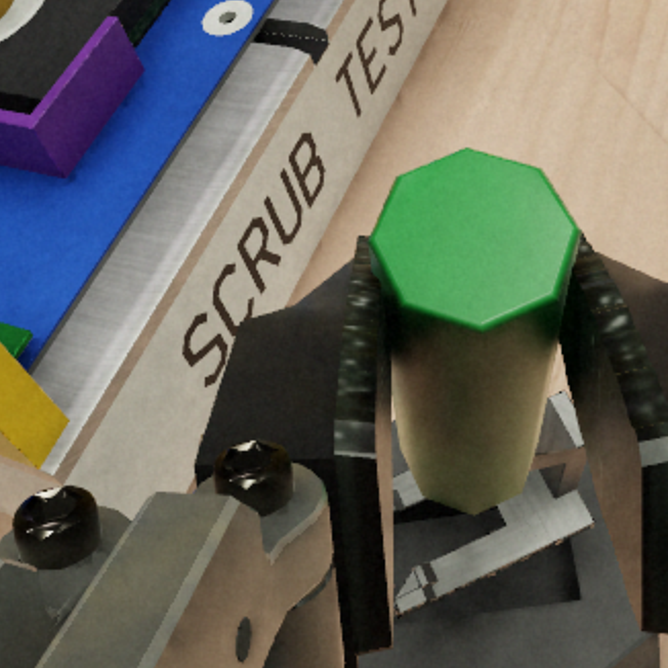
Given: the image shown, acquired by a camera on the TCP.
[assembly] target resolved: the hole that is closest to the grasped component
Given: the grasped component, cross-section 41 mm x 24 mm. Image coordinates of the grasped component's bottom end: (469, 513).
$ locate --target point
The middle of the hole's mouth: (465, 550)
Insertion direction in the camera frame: [0.22, 0.64, 0.73]
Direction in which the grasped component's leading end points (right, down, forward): [0.08, 0.52, 0.85]
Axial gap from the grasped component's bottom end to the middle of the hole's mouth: 18.0 mm
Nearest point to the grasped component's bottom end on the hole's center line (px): (451, 514)
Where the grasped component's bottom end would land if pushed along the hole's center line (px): (482, 549)
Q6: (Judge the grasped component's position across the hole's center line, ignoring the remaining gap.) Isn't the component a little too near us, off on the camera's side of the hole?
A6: Yes
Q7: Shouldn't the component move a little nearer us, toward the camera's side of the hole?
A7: No
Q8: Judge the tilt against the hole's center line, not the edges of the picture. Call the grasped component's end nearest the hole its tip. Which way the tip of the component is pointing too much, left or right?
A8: It points too much to the left.
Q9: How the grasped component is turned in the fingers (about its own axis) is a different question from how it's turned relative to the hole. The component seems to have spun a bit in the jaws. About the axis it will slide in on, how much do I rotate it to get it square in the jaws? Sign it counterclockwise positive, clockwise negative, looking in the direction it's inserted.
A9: -22°
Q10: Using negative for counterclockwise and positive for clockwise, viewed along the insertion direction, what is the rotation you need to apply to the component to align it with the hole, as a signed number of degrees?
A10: +19°
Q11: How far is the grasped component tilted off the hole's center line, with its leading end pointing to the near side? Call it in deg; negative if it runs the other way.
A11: -12
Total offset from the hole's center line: 3.5 mm
